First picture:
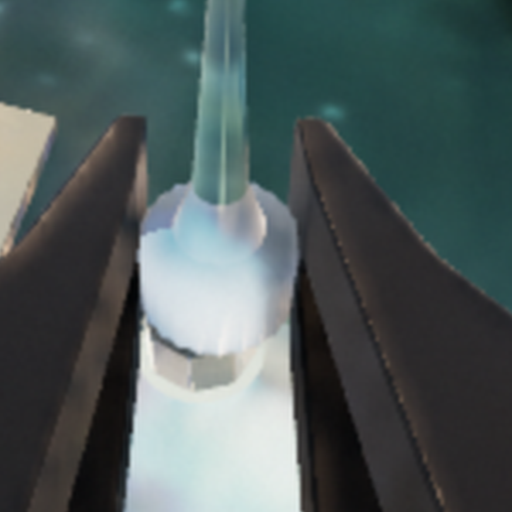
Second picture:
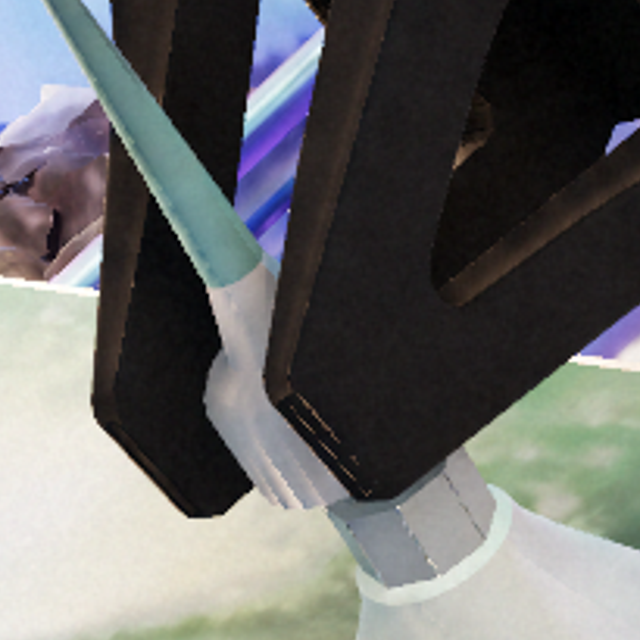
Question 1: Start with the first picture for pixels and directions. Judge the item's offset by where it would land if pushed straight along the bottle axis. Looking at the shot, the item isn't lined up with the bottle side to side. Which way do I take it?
Left
